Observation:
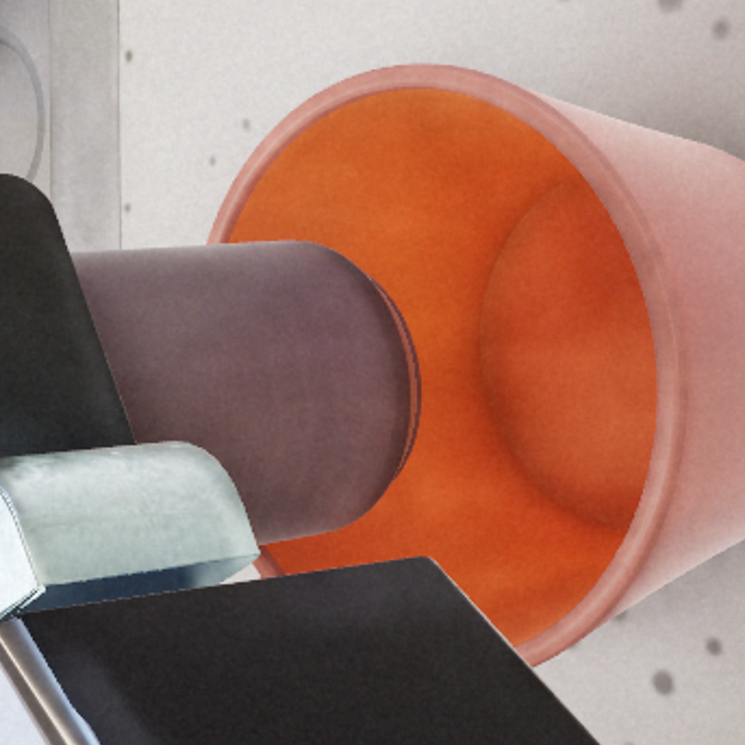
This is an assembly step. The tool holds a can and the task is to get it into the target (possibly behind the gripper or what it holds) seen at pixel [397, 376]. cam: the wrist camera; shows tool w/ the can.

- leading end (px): (328, 383)
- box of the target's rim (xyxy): [202, 86, 651, 661]
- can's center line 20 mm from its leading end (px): (165, 402)
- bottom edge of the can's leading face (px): (345, 512)
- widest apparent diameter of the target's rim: 575 px
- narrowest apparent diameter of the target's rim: 449 px
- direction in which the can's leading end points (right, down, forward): [0.84, -0.08, 0.54]
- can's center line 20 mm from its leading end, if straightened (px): (173, 401)
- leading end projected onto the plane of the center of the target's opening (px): (352, 380)
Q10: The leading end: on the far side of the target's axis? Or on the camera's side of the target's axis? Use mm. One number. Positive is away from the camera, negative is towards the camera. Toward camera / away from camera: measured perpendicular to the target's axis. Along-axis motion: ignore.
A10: 5.7
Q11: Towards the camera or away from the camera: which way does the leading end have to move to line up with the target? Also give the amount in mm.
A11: towards, 5.7 mm
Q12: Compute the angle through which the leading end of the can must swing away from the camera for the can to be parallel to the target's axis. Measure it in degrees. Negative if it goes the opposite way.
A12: 3
